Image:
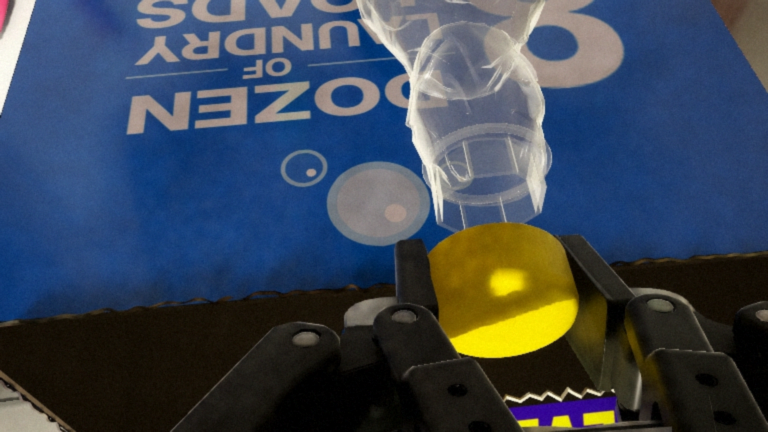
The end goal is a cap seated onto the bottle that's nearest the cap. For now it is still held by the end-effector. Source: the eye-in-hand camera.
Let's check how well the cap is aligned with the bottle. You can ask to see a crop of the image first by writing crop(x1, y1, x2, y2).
crop(340, 70, 600, 330)
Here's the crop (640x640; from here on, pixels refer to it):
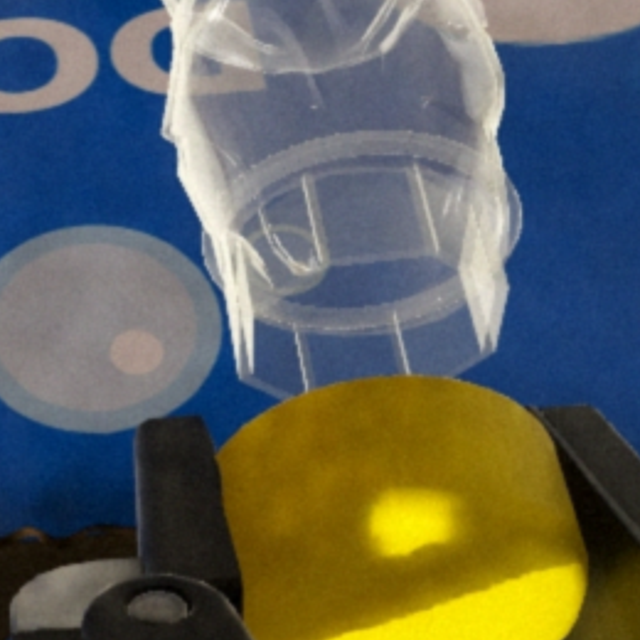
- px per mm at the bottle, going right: 9.4
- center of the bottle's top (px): x=371, y=336
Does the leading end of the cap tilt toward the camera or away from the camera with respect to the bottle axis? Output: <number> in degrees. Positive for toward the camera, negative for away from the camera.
-7
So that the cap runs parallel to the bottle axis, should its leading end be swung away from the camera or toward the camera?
toward
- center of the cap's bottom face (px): x=376, y=488
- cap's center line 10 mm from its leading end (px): x=394, y=571
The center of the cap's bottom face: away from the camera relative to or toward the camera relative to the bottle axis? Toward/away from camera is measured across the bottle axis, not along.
toward
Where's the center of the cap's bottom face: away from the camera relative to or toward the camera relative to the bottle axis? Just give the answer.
toward
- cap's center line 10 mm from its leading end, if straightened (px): x=395, y=578
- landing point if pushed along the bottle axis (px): x=341, y=321
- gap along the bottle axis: 20.6 mm
